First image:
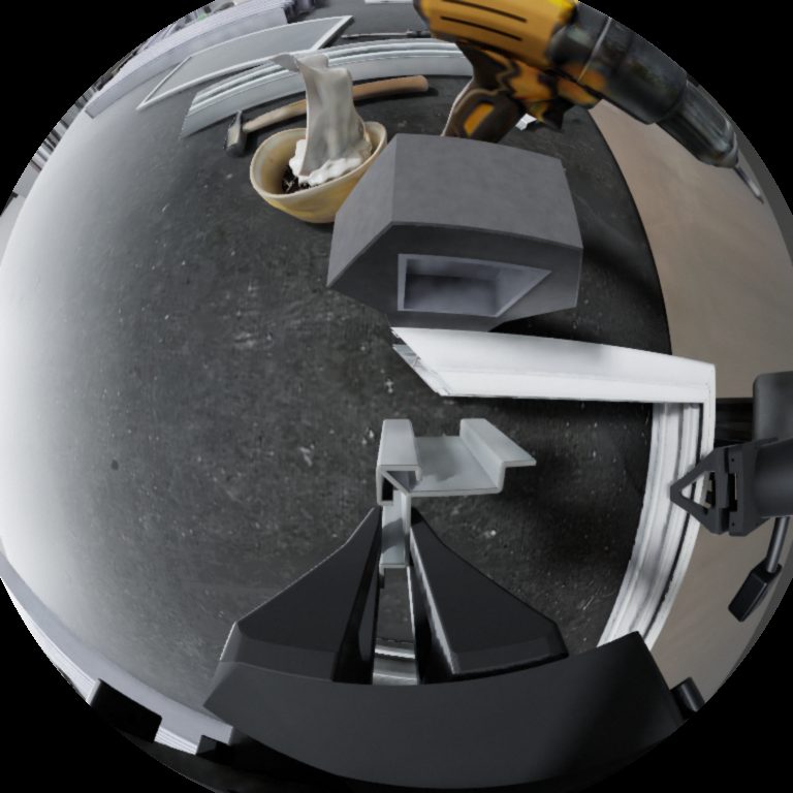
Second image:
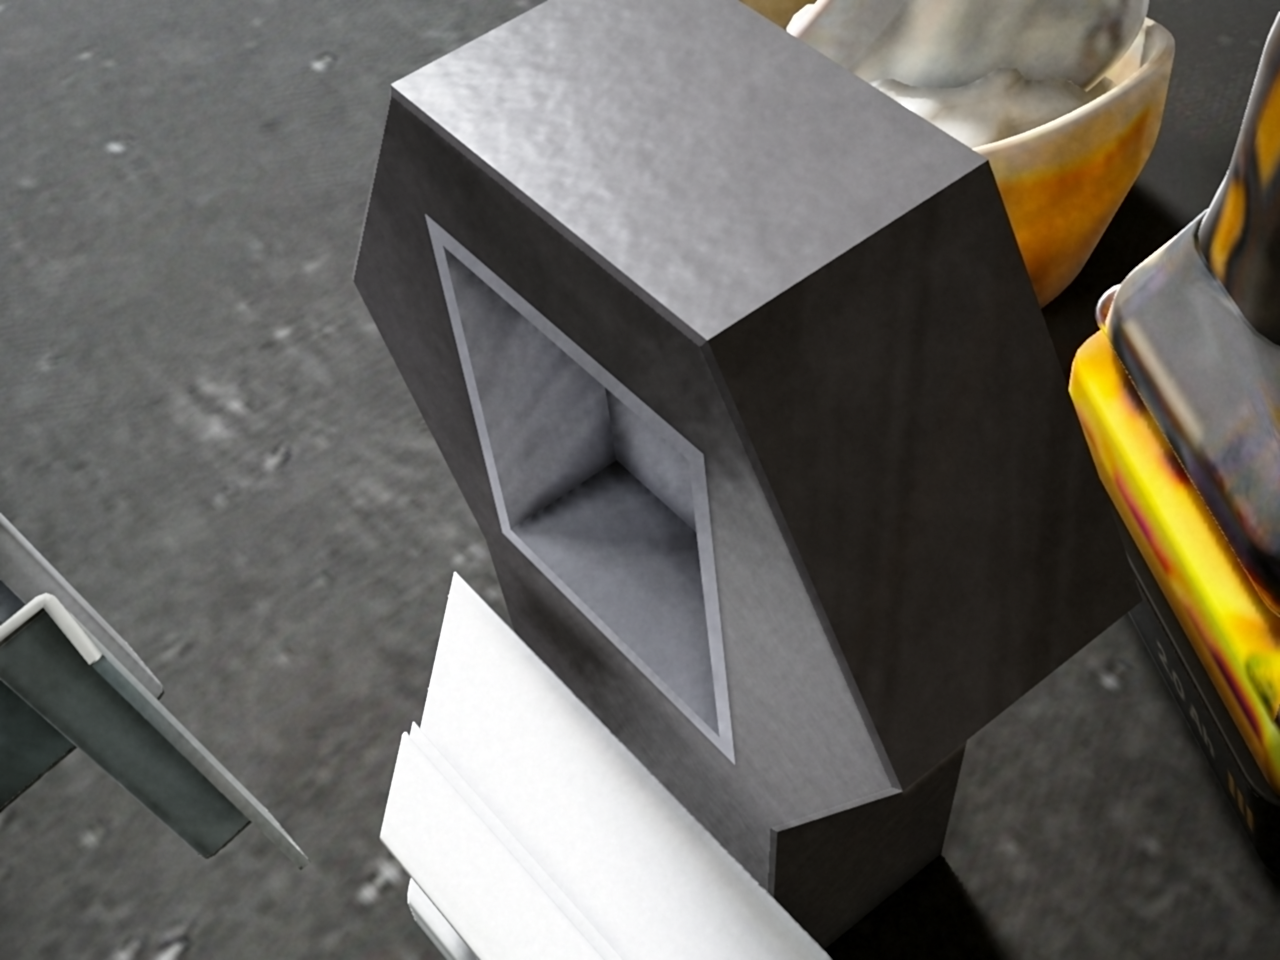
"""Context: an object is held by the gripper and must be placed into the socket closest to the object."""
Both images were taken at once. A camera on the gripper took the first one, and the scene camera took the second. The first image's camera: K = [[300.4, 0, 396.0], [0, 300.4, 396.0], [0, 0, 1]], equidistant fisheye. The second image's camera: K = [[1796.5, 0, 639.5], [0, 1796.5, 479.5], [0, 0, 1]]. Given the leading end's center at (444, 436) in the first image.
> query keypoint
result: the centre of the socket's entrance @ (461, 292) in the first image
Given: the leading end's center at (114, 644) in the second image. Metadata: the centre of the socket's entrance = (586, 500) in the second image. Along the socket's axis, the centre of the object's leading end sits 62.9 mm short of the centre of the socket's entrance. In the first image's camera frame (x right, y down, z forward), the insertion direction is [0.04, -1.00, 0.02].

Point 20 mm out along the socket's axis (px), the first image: (461, 334)
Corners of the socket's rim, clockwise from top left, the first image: (406, 258), (541, 273), (494, 315), (403, 308)
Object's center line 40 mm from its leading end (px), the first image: (439, 526)
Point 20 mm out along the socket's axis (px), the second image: (467, 578)
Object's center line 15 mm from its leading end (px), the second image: (13, 728)
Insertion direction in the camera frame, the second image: [0.78, -0.52, 0.35]
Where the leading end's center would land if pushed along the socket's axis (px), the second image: (531, 382)
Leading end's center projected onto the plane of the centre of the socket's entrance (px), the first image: (447, 276)
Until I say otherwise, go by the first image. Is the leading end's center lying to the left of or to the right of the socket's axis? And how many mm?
Left, 5.6 mm
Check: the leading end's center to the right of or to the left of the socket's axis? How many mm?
Left, 5.6 mm
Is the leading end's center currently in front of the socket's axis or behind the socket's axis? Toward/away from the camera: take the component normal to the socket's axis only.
In front
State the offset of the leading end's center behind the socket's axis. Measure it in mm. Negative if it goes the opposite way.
-18.0
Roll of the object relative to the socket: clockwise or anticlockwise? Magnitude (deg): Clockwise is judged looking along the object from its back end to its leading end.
Clockwise, 1 degree
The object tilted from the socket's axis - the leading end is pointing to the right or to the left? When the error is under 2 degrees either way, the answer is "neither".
neither
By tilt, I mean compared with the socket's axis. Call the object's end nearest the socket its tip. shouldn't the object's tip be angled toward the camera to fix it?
no
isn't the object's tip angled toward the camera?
yes
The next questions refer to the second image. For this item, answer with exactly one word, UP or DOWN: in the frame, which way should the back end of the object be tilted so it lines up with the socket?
UP
